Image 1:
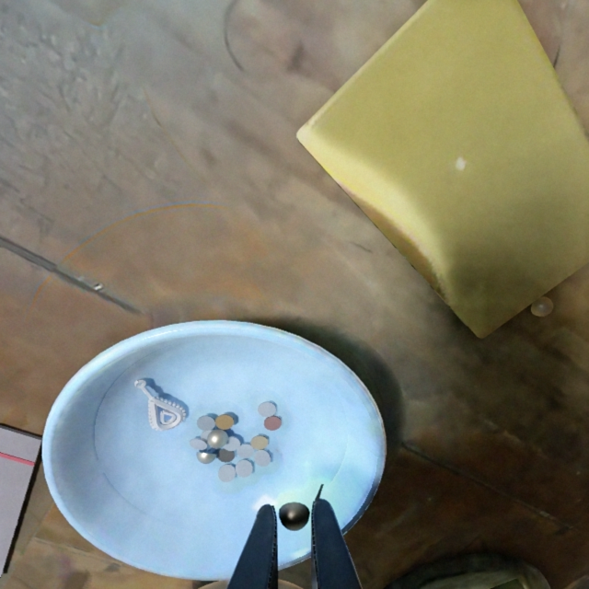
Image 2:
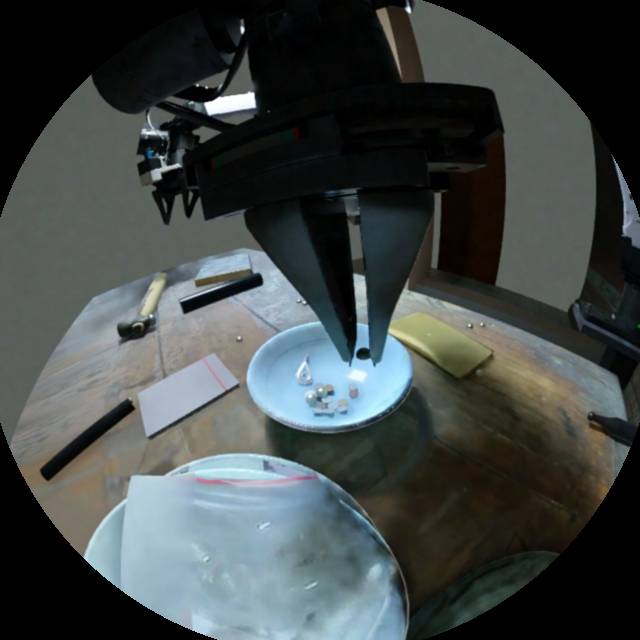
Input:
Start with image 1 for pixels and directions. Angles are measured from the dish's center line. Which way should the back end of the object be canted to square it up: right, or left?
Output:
It should be canted right.
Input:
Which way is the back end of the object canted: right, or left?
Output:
It's canted left.
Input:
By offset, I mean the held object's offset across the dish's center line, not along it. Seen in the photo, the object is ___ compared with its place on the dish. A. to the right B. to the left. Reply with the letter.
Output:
A
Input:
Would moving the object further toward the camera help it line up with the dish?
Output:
Yes
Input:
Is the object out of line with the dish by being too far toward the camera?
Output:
No
